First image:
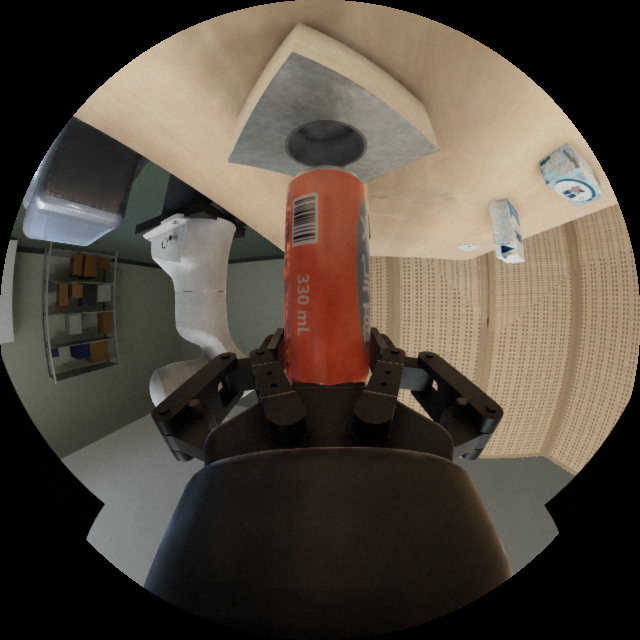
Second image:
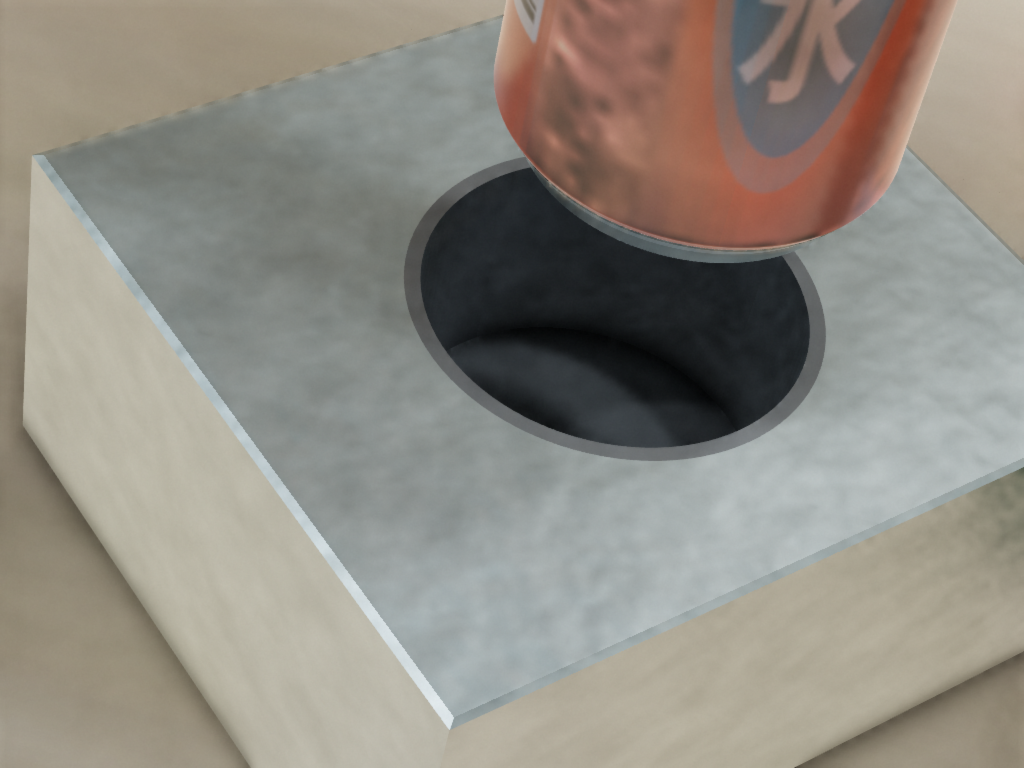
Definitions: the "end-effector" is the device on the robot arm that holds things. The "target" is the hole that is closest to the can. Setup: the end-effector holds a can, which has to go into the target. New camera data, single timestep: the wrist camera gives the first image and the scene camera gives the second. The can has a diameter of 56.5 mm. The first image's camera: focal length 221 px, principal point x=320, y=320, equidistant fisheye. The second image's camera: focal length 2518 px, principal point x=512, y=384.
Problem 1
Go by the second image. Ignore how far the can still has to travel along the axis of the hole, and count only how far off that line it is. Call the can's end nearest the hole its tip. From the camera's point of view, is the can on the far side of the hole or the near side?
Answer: The near side
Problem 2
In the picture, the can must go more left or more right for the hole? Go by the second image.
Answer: More left
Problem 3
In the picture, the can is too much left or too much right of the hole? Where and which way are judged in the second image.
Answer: Too much right
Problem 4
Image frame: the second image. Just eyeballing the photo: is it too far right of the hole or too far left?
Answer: It's too far right.
